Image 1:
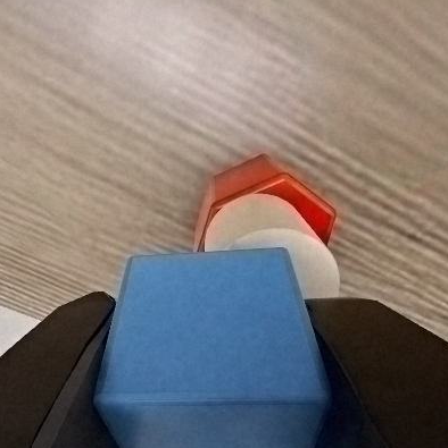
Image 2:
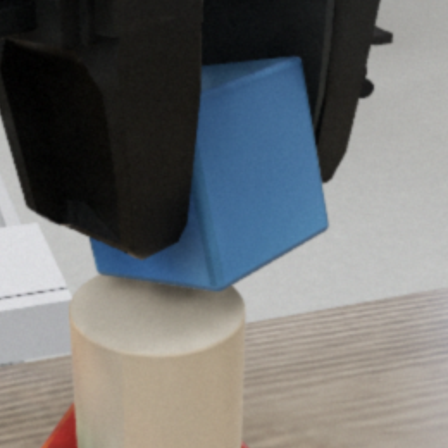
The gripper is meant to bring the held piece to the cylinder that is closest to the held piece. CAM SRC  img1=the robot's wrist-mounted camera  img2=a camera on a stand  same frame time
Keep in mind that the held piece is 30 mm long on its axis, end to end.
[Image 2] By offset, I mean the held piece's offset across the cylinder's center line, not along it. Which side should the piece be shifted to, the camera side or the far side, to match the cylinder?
The camera side, 9.6 mm.

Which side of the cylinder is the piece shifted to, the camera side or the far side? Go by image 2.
The far side, 9.6 mm.

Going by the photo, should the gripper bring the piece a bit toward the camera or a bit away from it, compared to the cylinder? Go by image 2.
A bit toward the camera, 9.6 mm.

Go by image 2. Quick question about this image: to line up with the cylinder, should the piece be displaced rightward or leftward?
It should be displaced leftward.

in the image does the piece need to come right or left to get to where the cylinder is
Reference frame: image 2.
left

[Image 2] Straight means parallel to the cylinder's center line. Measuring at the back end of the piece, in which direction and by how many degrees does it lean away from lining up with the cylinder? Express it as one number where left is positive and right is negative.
+10.9°

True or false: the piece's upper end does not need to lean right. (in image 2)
false

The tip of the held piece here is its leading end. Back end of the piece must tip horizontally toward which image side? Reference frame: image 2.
Right

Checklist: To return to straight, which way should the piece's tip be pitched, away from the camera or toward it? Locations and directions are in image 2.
The tip should be pitched 9.6° away from the camera.

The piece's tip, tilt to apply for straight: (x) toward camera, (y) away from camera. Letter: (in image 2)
y
